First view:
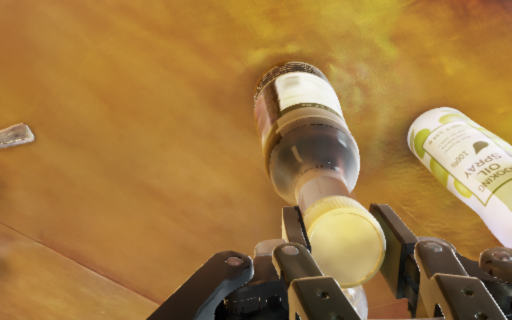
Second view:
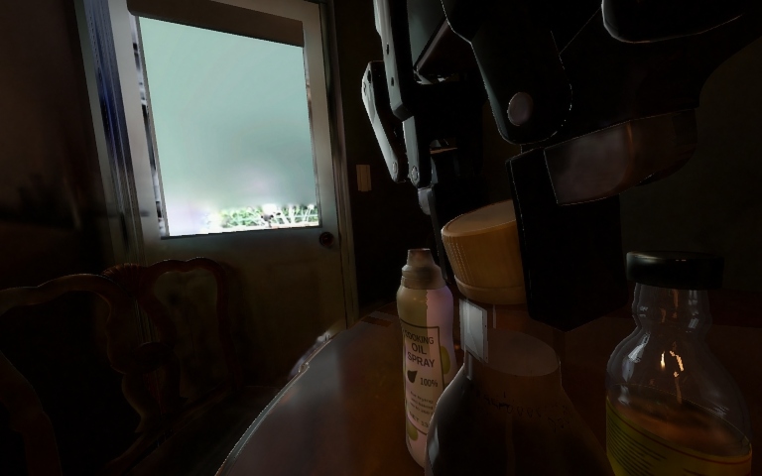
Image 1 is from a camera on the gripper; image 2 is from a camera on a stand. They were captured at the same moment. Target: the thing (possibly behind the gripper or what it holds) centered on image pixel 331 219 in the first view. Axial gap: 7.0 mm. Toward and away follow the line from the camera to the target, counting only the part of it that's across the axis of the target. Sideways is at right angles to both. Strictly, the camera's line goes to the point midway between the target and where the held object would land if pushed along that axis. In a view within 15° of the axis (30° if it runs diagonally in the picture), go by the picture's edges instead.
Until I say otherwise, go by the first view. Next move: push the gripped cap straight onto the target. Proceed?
Not yet. Tilt the gripped cap's back end 4.9 degrees left and 17.7 degrees away from the camera, pivoting on its leading end. Shift the gripped cap 2.9 mm toward the camera. Then slide it straight on.
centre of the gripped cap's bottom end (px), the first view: [335, 233]
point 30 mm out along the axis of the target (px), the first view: [346, 263]
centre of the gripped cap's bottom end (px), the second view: [512, 273]
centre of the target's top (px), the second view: [507, 297]
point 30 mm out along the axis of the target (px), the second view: [503, 198]
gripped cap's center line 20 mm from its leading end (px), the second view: [494, 213]
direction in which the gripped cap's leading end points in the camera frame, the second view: [0.37, 0.92, 0.17]
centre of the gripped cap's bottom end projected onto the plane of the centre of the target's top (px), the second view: [513, 295]
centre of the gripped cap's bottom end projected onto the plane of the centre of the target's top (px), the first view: [332, 224]
